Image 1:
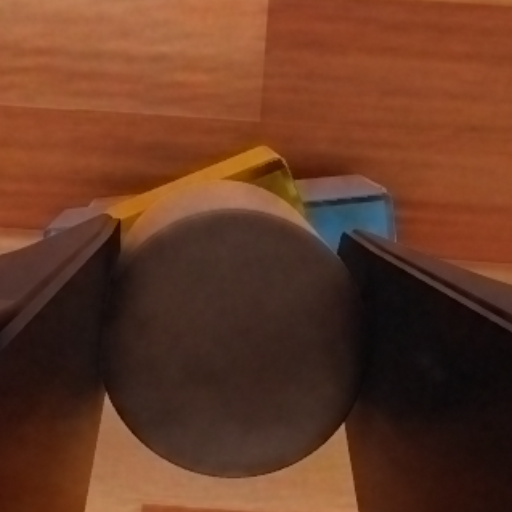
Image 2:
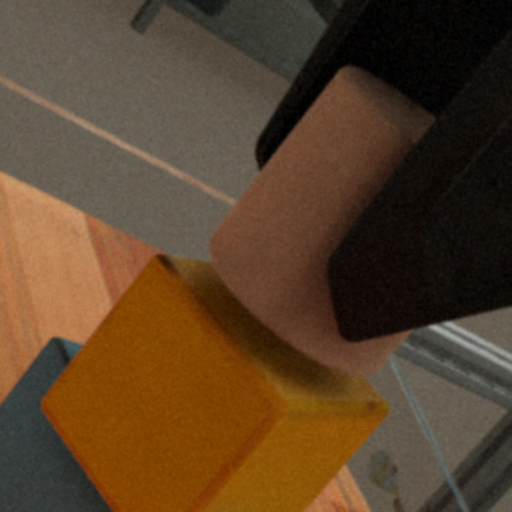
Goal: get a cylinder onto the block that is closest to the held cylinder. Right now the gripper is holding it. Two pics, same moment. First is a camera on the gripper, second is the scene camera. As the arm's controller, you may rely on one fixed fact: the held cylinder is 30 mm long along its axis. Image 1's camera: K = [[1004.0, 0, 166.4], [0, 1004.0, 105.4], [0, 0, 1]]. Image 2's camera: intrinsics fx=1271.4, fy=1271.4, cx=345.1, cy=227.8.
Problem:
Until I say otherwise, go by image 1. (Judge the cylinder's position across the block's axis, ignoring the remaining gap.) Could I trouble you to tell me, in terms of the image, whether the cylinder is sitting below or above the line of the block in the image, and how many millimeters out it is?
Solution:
Above, 2 mm

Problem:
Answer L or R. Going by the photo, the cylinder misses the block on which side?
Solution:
L

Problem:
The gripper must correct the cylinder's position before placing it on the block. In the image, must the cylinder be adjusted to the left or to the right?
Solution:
To the right
